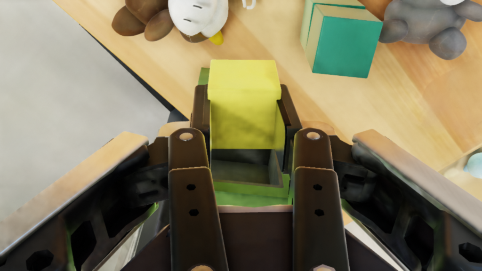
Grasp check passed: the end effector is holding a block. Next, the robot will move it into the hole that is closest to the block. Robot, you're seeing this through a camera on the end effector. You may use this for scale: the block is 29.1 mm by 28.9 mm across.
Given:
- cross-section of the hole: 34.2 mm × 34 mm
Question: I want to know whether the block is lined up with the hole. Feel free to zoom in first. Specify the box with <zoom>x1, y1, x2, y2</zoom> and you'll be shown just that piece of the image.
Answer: <zoom>150, 60, 320, 230</zoom>
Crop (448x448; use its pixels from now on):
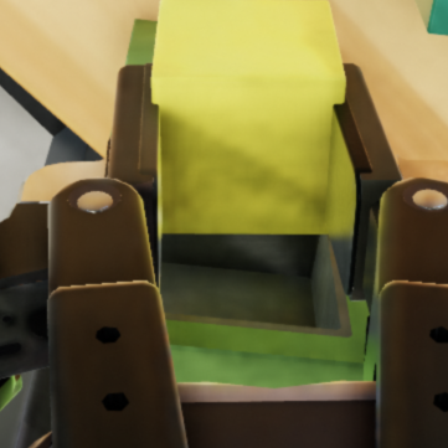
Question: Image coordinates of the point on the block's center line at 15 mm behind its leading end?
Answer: [244, 112]
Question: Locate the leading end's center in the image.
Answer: [243, 185]
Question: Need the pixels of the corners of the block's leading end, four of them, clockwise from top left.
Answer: [164, 141], [318, 142], [332, 236], [156, 235]
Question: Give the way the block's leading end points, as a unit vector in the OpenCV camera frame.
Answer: [-0.02, 0.81, 0.58]
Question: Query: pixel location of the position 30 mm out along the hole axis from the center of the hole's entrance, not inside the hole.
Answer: [259, 101]
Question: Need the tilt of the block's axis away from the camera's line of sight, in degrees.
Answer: 55
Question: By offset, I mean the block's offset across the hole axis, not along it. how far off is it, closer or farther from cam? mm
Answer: farther, 10.5 mm
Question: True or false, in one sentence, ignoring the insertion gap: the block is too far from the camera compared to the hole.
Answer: True, it is too far from the camera.
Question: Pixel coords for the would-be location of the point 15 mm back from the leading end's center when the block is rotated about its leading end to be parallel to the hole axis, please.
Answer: [255, 110]
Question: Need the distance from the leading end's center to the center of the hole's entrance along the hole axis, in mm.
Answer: 8.1
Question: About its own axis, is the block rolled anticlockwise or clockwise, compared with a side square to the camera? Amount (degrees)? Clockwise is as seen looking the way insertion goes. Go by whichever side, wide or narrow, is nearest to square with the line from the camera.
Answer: 2° anticlockwise
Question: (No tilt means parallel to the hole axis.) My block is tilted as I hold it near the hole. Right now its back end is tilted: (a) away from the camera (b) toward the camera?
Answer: b
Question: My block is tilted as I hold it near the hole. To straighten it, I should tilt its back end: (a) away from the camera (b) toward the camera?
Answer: a
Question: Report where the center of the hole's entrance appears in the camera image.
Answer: [234, 257]
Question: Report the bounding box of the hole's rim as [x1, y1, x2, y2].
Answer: [126, 194, 341, 330]
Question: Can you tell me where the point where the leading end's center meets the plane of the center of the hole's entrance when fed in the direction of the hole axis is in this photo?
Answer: [237, 223]
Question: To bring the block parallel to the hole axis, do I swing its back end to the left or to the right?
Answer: Right
